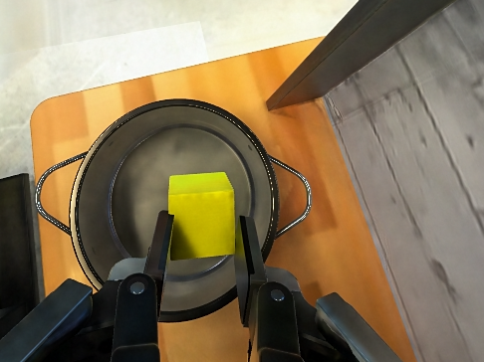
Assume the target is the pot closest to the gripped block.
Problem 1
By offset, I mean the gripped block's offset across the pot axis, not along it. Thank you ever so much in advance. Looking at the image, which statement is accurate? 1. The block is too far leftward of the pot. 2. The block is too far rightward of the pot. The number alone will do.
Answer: 2
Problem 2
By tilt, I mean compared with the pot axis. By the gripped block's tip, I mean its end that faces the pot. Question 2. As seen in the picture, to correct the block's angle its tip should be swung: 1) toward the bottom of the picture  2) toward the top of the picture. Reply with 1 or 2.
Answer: 1
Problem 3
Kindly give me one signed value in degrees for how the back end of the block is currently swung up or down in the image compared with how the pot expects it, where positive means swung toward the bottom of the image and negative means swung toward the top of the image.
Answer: +19°
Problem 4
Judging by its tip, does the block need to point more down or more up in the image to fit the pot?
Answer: down
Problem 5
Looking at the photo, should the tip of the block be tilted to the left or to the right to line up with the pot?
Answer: To the right.
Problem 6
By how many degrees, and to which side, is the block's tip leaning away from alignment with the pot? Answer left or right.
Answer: 4 degrees, left
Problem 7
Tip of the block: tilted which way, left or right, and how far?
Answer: 4° to the left
